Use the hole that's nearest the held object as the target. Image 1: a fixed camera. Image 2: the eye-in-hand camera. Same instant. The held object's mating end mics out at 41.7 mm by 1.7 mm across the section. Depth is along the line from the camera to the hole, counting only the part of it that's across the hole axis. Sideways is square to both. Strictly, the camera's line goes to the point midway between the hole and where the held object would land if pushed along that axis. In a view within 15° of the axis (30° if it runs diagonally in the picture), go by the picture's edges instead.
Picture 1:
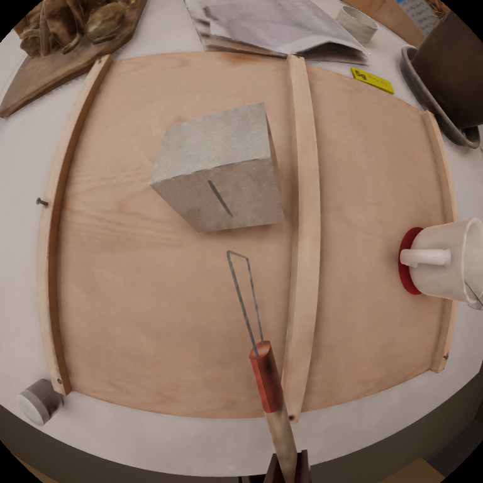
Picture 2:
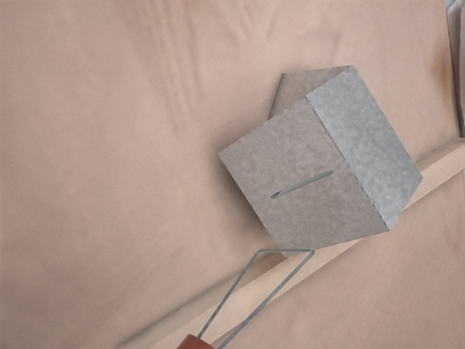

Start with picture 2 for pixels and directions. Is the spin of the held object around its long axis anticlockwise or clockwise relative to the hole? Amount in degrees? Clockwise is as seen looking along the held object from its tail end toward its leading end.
clockwise, 1°

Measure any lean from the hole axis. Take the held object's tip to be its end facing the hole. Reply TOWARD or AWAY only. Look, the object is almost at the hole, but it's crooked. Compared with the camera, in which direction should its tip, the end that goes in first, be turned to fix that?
AWAY

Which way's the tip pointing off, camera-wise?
Toward the camera.

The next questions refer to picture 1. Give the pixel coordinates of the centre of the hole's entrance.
(221, 201)

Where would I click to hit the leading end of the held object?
(238, 253)

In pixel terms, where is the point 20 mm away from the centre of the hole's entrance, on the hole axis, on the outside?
(220, 230)

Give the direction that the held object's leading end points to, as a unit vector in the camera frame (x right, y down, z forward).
[-0.23, -0.95, 0.20]

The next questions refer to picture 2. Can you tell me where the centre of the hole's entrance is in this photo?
(298, 185)

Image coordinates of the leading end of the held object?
(285, 248)

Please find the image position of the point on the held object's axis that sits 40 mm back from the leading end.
(222, 328)

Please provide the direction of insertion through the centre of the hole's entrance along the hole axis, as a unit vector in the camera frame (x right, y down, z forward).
[0.60, -0.44, 0.67]

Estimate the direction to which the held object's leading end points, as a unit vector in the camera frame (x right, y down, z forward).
[0.62, -0.64, 0.44]

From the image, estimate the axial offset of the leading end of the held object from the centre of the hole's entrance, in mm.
38 mm

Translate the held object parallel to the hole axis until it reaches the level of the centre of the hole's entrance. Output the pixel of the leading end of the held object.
(326, 203)

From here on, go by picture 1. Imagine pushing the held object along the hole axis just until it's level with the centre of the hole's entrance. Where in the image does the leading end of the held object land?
(239, 190)
